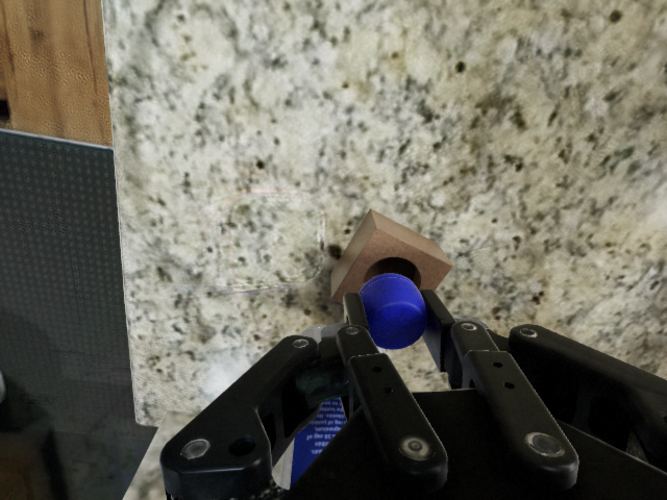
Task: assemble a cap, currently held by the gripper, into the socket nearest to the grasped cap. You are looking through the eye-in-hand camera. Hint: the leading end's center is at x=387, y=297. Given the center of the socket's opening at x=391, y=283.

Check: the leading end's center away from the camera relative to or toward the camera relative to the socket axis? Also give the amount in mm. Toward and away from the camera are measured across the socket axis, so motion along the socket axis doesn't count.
5.9 mm toward
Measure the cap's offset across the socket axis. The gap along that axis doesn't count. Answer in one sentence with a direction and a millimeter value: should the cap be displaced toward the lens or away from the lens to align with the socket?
It should be displaced 5.9 mm away from the lens.
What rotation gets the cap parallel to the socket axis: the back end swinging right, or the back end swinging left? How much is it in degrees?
0°
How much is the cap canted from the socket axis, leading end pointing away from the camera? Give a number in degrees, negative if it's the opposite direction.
-1
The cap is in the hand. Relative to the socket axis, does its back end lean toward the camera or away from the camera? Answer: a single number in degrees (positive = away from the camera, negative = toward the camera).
1
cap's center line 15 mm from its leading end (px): x=392, y=316
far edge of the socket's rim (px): x=398, y=306
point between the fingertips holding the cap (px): x=387, y=309
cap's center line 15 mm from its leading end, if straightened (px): x=392, y=315
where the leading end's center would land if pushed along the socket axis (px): x=381, y=276
